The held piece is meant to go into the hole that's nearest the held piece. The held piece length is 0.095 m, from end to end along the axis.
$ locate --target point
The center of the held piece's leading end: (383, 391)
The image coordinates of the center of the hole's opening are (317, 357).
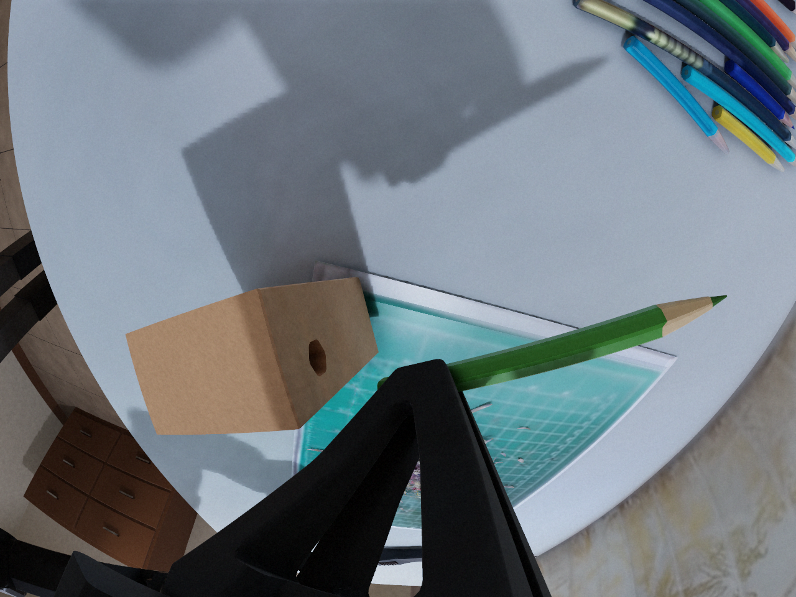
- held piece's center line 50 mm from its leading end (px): (561, 351)
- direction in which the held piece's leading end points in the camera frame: [-0.85, 0.28, 0.44]
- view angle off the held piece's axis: 58°
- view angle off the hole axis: 63°
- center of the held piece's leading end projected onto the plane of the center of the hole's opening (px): (336, 399)

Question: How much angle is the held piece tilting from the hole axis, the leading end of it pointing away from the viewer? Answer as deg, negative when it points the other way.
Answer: 14

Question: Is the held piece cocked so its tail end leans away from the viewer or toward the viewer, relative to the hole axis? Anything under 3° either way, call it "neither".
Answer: toward

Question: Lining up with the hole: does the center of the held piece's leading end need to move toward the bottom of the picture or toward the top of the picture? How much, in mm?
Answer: up, 12.9 mm

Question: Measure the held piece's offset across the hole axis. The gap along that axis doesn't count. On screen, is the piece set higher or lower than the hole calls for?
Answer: lower

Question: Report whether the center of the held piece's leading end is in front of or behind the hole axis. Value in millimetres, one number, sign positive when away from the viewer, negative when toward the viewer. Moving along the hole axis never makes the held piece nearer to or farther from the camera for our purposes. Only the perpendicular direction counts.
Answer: 7.0

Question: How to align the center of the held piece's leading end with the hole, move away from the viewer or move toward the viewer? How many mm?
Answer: toward, 7.0 mm
